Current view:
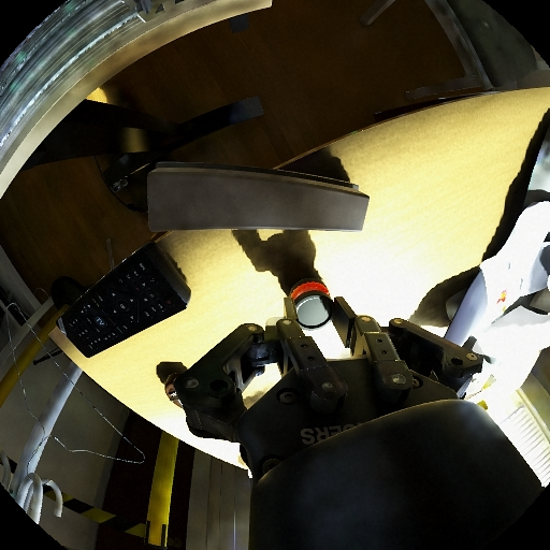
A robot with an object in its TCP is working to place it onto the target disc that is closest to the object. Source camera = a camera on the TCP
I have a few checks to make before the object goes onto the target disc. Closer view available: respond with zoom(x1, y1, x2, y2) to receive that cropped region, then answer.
zoom(260, 270, 370, 380)
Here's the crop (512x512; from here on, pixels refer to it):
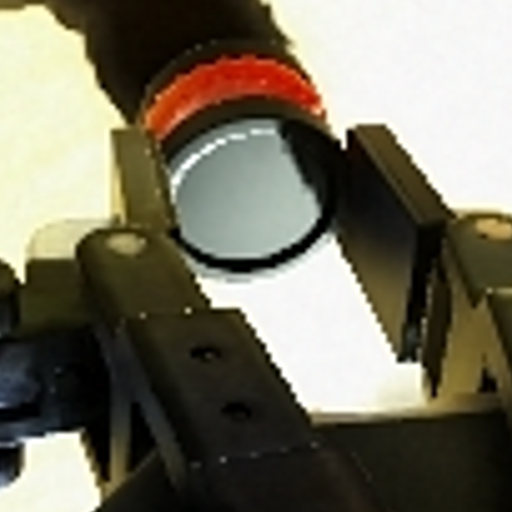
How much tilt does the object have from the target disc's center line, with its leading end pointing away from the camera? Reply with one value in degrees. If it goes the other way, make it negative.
2
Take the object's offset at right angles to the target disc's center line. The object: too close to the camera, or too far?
Too close
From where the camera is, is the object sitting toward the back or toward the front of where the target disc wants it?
front
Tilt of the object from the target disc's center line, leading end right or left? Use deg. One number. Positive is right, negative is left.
1
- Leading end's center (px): [245, 180]
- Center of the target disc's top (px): [240, 156]
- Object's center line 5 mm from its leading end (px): [250, 199]
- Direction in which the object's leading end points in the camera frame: [-0.03, -0.46, 0.89]
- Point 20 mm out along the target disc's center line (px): [263, 233]
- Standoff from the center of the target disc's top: 9.4 mm
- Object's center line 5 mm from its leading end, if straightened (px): [251, 199]
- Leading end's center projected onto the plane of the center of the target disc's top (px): [234, 146]
